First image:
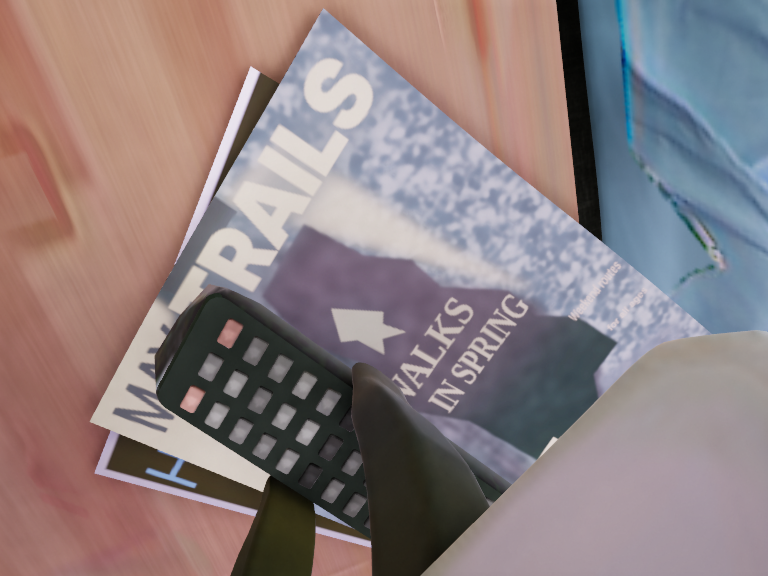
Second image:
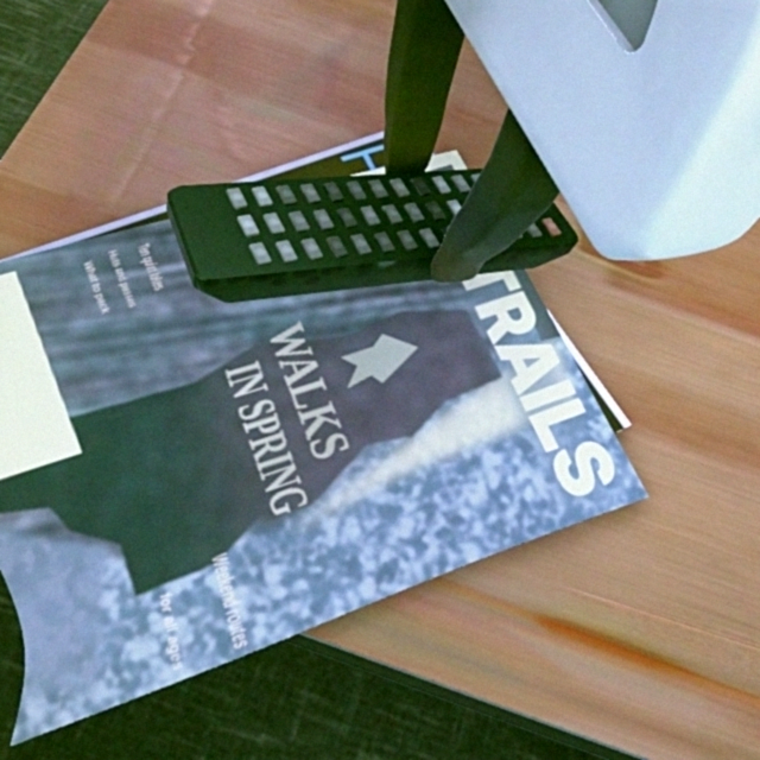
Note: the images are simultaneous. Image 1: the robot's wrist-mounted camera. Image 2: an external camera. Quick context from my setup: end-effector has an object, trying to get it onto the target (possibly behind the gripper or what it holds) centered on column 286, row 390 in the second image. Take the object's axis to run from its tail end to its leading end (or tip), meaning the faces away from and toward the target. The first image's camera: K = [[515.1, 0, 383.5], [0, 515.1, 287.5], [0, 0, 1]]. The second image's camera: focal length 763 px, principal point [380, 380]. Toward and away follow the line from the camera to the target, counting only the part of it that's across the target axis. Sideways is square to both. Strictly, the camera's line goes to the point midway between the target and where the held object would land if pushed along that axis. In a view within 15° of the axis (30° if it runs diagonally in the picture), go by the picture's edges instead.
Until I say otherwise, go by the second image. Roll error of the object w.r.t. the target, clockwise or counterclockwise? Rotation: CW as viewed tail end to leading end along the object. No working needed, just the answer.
Clockwise
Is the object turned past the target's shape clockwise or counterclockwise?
clockwise
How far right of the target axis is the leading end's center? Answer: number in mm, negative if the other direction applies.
33
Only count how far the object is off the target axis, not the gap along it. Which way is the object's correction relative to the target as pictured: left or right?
Left
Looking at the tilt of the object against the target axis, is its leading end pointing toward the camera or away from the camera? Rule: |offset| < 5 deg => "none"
Toward
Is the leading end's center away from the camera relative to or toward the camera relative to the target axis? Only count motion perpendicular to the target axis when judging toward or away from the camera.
Away
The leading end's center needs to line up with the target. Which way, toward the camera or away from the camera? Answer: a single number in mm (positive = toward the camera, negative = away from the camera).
39
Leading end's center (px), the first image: [374, 444]
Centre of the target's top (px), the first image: [436, 367]
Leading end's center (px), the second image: [381, 246]
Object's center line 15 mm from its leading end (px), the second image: [392, 220]
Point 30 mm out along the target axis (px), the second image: [286, 365]
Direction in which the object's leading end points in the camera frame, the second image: [-0.28, 0.52, 0.81]
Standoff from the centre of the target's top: 72 mm
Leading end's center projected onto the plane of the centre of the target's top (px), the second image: [364, 325]
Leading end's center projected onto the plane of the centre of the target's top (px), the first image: [343, 359]
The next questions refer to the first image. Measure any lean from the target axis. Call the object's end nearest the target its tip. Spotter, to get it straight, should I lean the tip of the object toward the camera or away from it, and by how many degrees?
Toward the camera, 8°
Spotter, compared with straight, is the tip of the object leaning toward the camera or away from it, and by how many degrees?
Away from the camera, 8°
